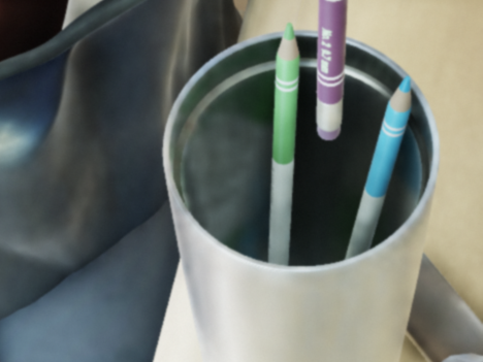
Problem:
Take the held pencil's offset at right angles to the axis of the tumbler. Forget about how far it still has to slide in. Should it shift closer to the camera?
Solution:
No

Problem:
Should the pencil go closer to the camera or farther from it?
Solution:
Farther

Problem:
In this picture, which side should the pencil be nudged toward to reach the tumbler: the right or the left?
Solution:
It should be nudged toward the left.

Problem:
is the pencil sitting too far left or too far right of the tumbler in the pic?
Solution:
too far right

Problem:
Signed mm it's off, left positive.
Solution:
-7.7 mm
